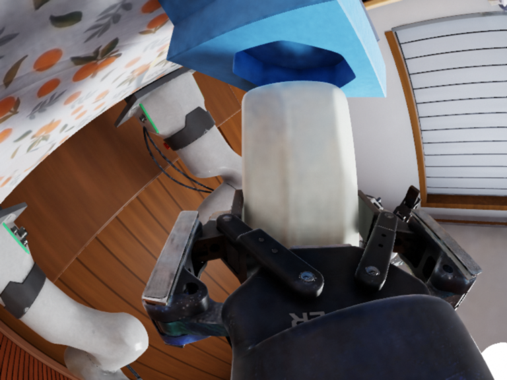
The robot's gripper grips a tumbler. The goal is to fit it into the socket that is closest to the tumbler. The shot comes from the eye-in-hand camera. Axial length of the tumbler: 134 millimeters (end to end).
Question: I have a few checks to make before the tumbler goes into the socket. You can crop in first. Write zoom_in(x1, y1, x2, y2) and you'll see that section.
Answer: zoom_in(130, 30, 430, 330)
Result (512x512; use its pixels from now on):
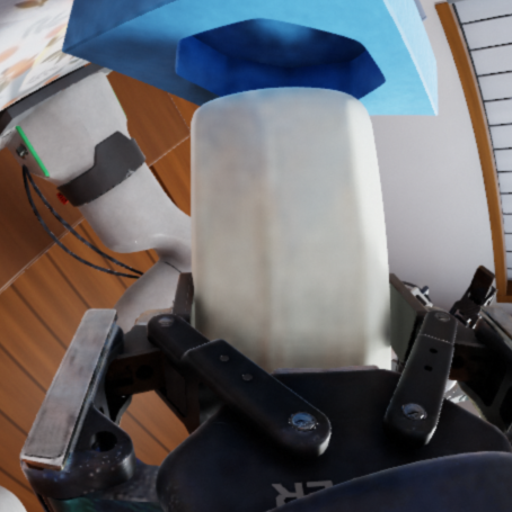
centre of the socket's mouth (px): (277, 73)
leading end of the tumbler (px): (277, 106)
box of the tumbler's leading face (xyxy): [193, 85, 361, 121]
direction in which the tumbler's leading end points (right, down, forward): [-0.08, -0.98, -0.20]
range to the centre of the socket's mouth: 14.1 cm
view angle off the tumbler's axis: 78°
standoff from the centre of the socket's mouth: 6.0 mm
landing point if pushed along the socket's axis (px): (278, 92)
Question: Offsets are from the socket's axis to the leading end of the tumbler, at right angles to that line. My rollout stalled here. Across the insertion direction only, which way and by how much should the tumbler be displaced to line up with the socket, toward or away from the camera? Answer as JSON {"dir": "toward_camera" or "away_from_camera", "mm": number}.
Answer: {"dir": "toward_camera", "mm": 19.1}
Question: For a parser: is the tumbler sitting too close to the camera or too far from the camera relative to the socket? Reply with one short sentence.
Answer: It is too far from the camera.
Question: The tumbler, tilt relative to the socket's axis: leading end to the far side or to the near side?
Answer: near side
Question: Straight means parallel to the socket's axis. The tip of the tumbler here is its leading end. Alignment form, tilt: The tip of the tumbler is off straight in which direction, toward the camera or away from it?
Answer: The tip is off straight by 7° toward the camera.
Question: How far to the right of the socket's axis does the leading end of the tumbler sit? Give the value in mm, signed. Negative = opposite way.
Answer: 0.8
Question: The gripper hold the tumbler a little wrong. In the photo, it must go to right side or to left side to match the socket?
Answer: Left side
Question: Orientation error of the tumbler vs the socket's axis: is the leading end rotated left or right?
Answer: left
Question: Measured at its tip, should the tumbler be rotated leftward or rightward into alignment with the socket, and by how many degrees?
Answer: Rightward, 9°
